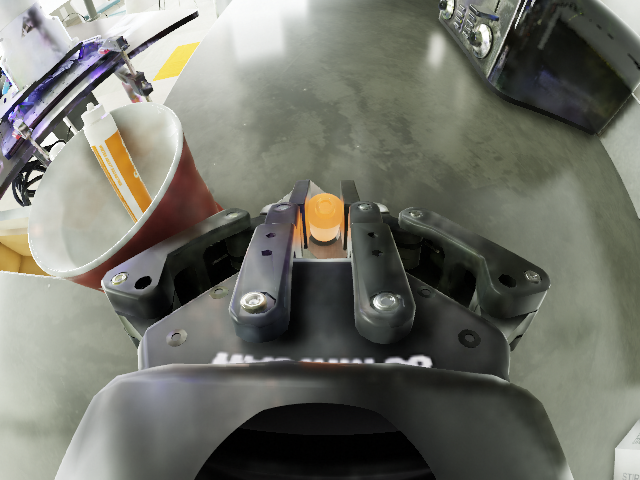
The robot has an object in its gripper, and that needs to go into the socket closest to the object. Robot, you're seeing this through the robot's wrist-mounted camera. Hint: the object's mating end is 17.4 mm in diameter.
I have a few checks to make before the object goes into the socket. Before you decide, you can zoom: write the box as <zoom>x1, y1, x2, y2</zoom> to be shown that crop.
<zoom>270, 190, 370, 290</zoom>
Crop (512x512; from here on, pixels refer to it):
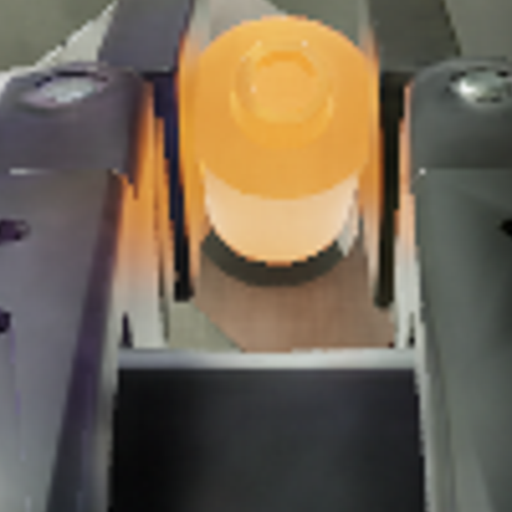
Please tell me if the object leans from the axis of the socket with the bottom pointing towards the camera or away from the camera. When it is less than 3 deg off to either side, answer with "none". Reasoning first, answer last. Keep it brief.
If it were straight, the object would be seen about 27° from end-on
It's seen about 21° from end-on
Its top leans 27 - 21 = 6° towards the camera, so its bottom points away from the camera
Answer: away
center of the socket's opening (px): [274, 211]
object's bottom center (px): [277, 193]
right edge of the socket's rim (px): [358, 217]
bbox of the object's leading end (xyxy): [205, 126, 350, 262]
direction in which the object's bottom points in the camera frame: [-0.01, 0.32, 0.95]
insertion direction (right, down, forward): [-0.02, 0.41, 0.91]
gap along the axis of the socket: 4.8 mm
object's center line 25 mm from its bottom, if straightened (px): [286, 70]
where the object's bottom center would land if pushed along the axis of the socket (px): [276, 213]
